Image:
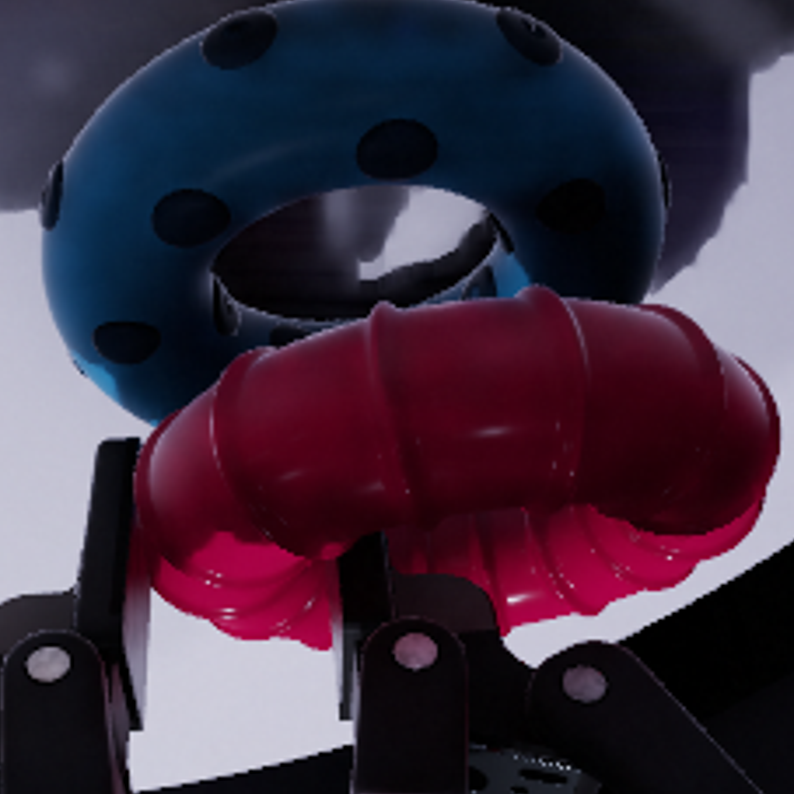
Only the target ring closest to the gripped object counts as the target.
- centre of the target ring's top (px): (371, 335)
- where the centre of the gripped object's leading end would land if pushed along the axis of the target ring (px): (436, 375)
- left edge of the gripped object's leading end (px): (184, 456)
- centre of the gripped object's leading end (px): (445, 417)
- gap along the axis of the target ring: 7.7 mm
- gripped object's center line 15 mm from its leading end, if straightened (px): (461, 505)
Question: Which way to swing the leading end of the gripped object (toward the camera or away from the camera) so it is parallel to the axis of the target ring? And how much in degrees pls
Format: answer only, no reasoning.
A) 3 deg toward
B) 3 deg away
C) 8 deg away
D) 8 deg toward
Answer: C
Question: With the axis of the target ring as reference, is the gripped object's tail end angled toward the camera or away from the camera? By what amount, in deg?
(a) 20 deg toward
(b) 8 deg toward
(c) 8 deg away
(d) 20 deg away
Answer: c
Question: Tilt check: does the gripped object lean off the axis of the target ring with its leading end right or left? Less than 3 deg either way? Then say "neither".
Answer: neither
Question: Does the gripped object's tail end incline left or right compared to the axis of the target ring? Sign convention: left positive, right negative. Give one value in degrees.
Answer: 2
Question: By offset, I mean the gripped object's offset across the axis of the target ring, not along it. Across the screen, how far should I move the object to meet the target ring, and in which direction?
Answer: 8.5 mm to the left
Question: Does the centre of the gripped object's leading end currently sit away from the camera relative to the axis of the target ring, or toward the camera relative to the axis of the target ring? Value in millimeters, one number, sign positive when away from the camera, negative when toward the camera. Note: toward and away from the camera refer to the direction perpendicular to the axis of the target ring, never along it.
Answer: 13.4
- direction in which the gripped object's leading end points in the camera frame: [-0.08, -0.91, 0.41]
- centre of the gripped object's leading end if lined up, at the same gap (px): (378, 379)
